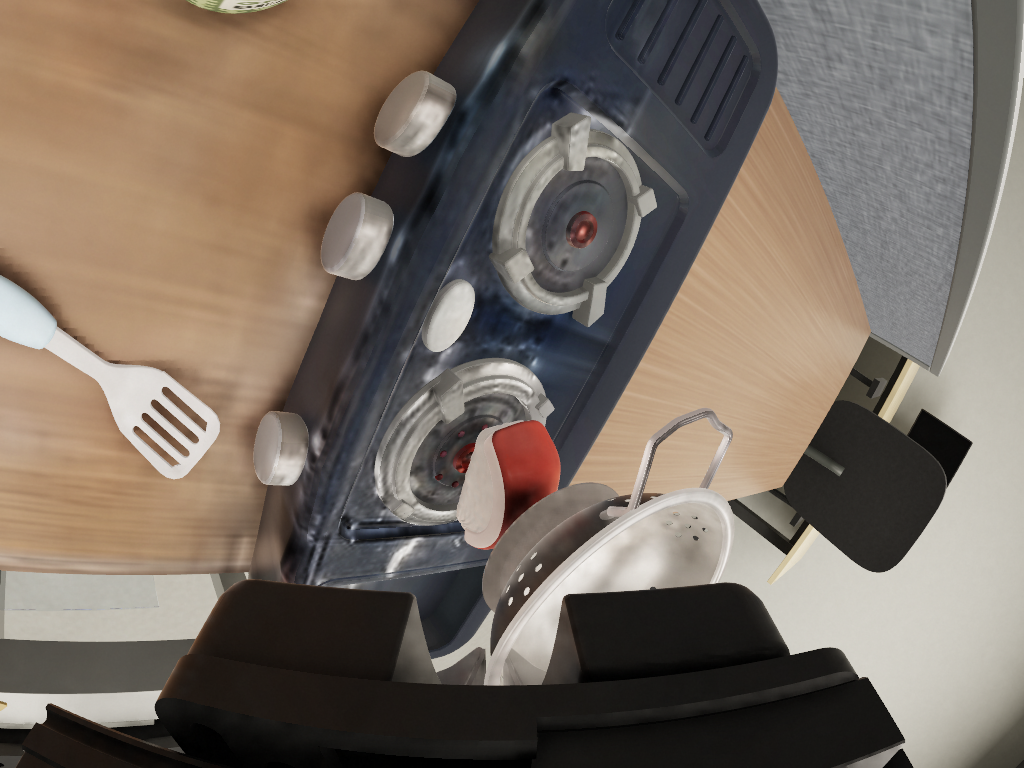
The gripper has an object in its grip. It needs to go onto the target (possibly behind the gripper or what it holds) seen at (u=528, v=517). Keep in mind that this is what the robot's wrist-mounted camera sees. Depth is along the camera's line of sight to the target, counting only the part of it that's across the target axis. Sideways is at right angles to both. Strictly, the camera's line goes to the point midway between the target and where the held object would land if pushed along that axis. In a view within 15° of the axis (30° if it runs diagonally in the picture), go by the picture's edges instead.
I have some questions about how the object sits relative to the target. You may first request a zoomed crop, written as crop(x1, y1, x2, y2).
crop(430, 450, 640, 660)
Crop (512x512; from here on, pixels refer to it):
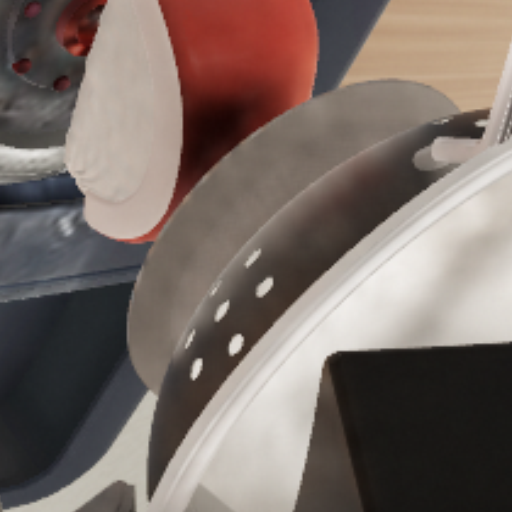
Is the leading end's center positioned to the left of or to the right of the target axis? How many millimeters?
Left, 2 mm
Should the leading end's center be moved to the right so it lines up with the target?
Yes
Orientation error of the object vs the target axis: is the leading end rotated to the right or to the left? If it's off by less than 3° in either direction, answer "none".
none
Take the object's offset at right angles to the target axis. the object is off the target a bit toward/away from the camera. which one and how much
toward, 4 mm
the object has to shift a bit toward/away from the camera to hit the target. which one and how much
away, 4 mm
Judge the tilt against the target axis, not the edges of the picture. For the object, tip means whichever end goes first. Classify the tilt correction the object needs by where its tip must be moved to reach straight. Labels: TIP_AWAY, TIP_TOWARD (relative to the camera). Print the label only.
TIP_TOWARD
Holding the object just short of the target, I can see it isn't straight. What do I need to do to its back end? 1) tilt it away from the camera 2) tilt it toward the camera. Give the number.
1
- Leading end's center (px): [309, 254]
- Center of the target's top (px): [239, 164]
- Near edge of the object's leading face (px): [215, 158]
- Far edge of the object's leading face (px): [382, 327]
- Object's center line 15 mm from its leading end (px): [371, 318]
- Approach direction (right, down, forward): [-0.59, -0.49, 0.64]
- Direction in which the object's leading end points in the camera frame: [-0.51, -0.37, 0.78]
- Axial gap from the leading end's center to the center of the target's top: 21 mm
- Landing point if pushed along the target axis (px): [223, 164]
